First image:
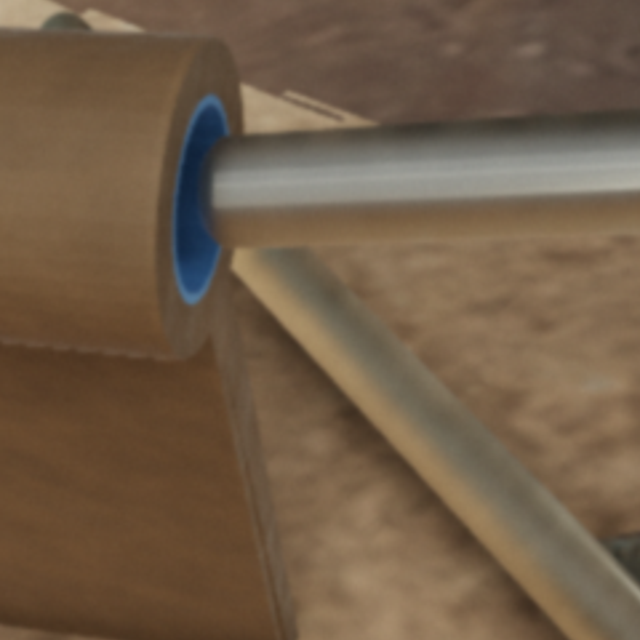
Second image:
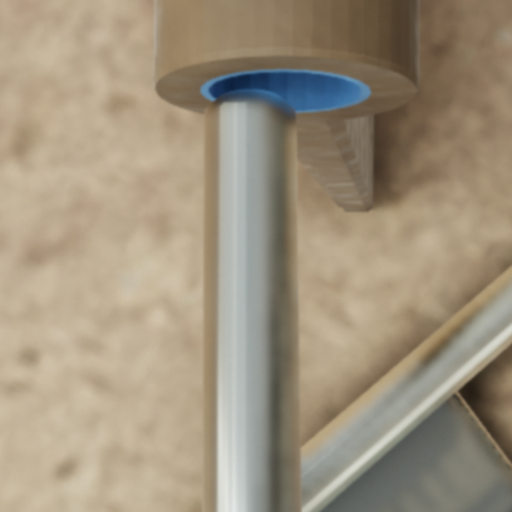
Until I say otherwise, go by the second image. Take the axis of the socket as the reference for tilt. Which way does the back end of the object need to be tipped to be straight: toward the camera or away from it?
The back end needs to be tipped away from the camera.
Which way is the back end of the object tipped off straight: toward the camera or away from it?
The back end is tipped toward the camera.
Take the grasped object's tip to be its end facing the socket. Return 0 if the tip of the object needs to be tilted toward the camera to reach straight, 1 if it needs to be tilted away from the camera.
0
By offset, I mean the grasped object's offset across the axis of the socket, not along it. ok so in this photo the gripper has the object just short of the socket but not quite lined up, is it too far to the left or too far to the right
too far to the left
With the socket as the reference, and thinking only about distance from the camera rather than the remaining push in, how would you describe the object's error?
Closer to the camera than the target
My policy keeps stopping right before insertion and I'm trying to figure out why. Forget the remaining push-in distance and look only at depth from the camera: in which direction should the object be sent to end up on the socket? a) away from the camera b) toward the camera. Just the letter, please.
a
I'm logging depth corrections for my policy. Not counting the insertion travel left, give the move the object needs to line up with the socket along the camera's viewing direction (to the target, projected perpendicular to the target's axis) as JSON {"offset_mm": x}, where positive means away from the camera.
{"offset_mm": 3.2}
